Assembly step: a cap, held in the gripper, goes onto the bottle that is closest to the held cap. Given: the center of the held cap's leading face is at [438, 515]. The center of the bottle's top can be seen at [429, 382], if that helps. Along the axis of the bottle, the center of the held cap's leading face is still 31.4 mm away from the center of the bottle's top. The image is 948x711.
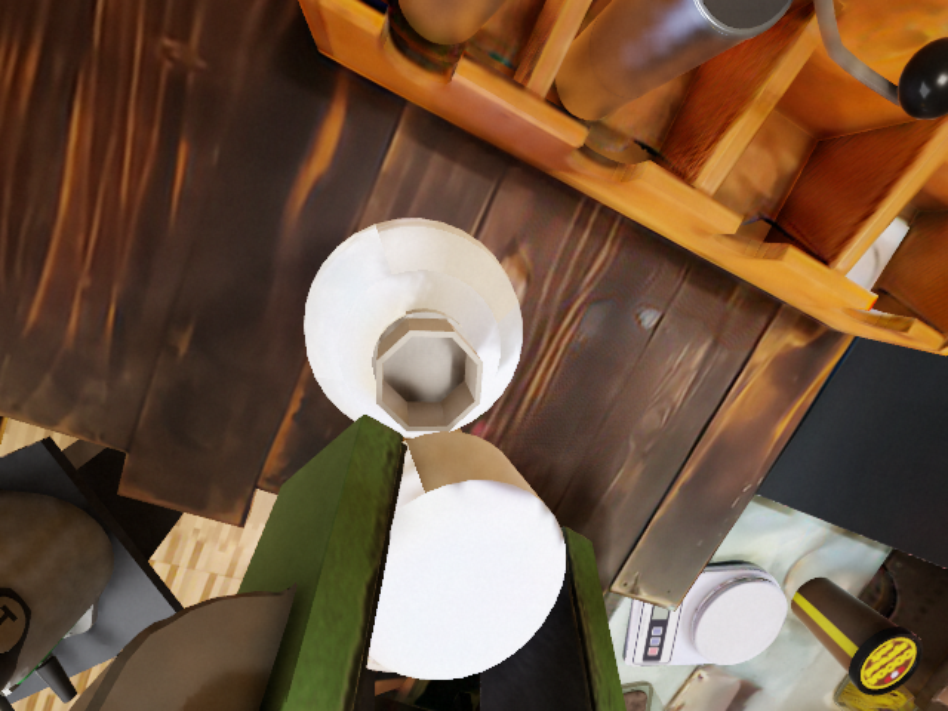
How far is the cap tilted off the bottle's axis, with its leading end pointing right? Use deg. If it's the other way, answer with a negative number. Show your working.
Leading end at [438, 515]
20 mm back along its center line: [467, 591]
If it were straight, that would be at [452, 598]
The difference has a component of 16.5 px right
At about 7.06 px/mm, that's 16.5 / 7.06 = 2.3 mm
Its back end leans asin(2.3 / 20) = 7° that way, so its leading end points left
=> -7
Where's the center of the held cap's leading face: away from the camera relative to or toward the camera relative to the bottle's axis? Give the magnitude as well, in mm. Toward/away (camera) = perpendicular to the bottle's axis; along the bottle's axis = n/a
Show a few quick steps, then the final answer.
Leading end at [438, 515], bottle at [429, 382]
Gap along the axis ≈ 31.4 mm
Pushed straight on, it lands at [425, 440]
Its miss has a component of 55.5 px away from the camera
Scale that way ≈ 3.76 px/mm
Offset = 55.5 / 3.76 = 14.8 mm
=> Away, 14.8 mm
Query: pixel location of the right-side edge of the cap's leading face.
[520, 488]
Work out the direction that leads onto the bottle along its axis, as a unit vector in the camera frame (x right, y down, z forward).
[-0.17, -0.26, 0.95]
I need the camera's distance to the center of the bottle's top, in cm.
11.0 cm
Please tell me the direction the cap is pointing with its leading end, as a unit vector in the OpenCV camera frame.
[-0.28, -0.22, 0.93]
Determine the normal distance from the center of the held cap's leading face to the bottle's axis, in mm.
15.2 mm
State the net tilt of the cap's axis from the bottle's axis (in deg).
7°
